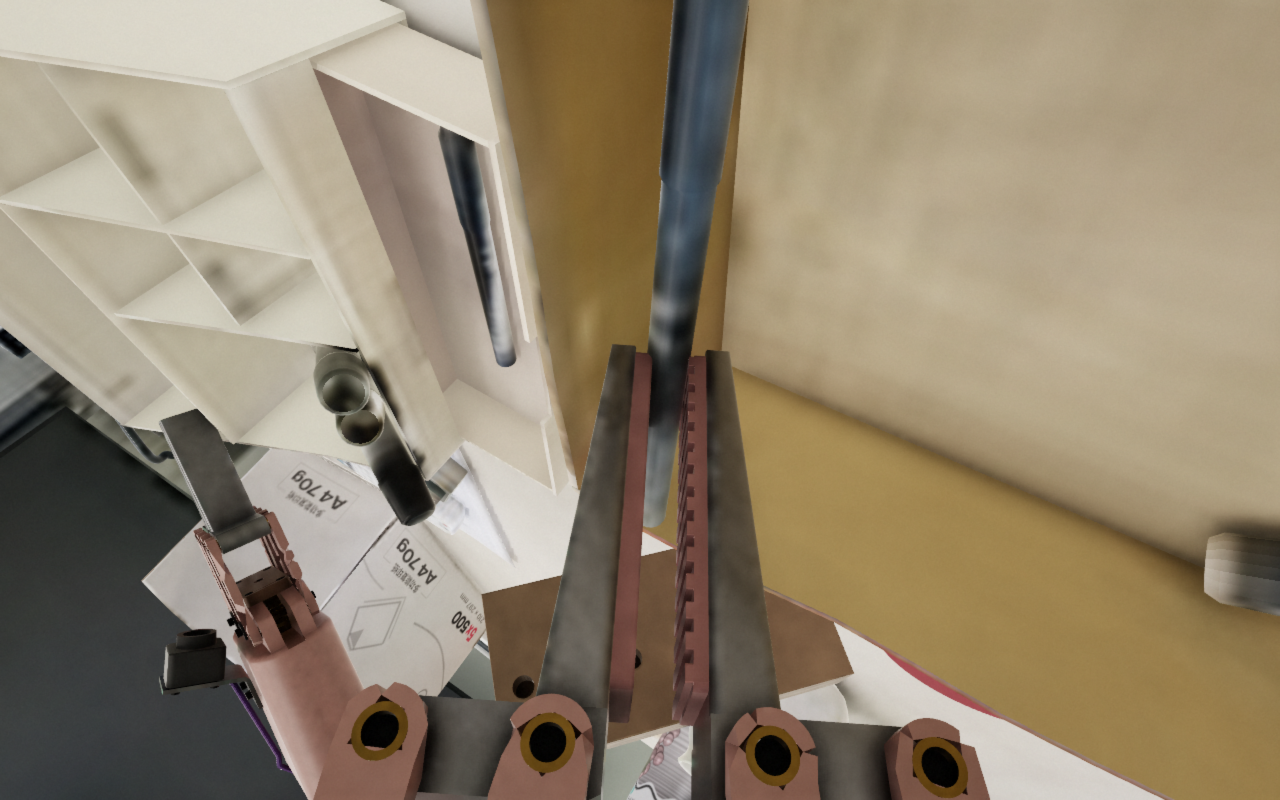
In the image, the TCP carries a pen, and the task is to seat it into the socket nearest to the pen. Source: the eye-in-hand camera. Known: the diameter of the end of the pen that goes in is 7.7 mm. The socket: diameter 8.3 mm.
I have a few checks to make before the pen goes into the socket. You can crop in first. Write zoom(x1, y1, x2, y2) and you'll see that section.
zoom(460, 320, 830, 690)
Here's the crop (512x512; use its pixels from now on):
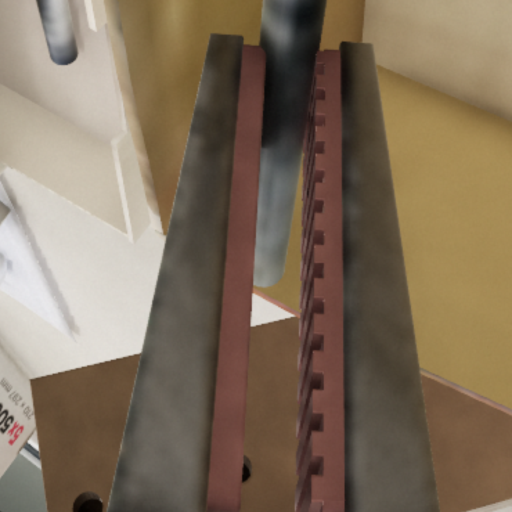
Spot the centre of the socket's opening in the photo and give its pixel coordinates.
[237, 468]
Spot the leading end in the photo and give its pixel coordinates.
[262, 270]
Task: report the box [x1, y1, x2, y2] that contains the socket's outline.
[222, 452, 252, 483]
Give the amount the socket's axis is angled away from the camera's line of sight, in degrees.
11.1°
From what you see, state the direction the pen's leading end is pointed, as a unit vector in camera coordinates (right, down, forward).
[-0.05, 0.63, 0.77]
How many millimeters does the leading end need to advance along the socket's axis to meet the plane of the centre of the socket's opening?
Can't tell exactly from nearly end-on: probably 121 to 150 mm. A look from the side would settle it.
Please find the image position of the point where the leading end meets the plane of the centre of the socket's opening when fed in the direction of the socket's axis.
[240, 435]
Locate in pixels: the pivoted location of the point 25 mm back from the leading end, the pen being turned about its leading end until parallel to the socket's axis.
[270, 208]
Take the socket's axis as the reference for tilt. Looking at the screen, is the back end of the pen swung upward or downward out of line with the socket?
upward
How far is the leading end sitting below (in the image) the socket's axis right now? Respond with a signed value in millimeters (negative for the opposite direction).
-9
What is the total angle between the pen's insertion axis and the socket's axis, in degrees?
7.0°
